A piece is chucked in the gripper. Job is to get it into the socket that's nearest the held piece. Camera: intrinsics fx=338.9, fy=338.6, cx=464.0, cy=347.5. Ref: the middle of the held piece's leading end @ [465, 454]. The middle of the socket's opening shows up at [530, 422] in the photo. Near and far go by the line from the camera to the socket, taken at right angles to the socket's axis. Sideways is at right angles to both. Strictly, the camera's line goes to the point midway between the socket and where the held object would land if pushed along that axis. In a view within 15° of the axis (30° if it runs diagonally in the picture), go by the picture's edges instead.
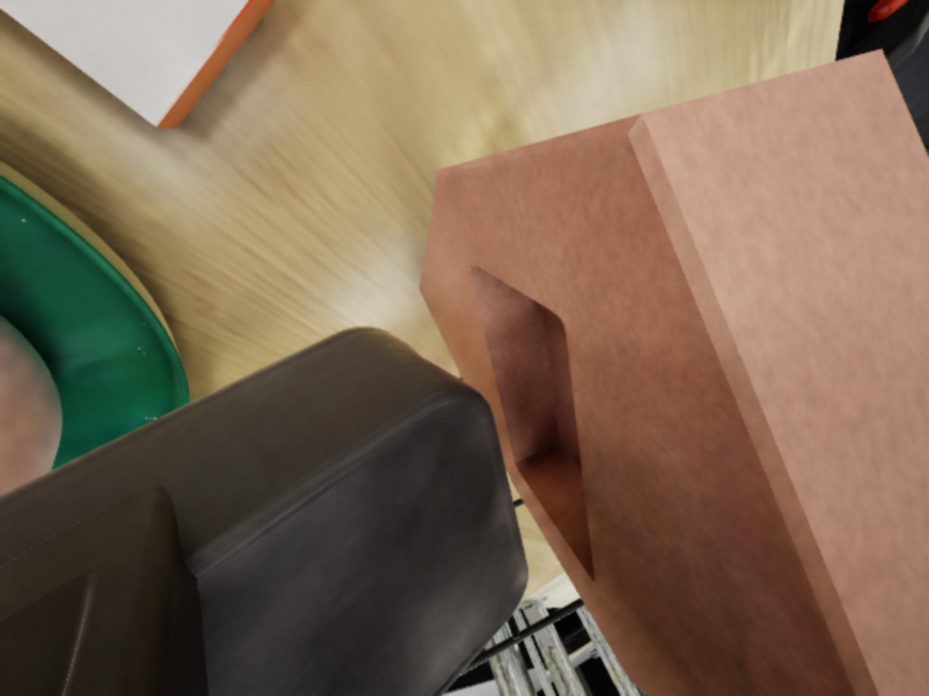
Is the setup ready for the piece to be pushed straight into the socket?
Not yet. Tilt the piece's back end 12.6° toward the top of the picture and 14.6° to the far side, pivoting on its leading end. Then slide it straight in.
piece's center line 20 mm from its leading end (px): [367, 528]
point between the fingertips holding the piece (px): [230, 638]
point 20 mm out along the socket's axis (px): [432, 465]
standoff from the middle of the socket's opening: 13.8 mm
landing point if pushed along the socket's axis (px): [531, 425]
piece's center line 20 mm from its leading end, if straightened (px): [359, 500]
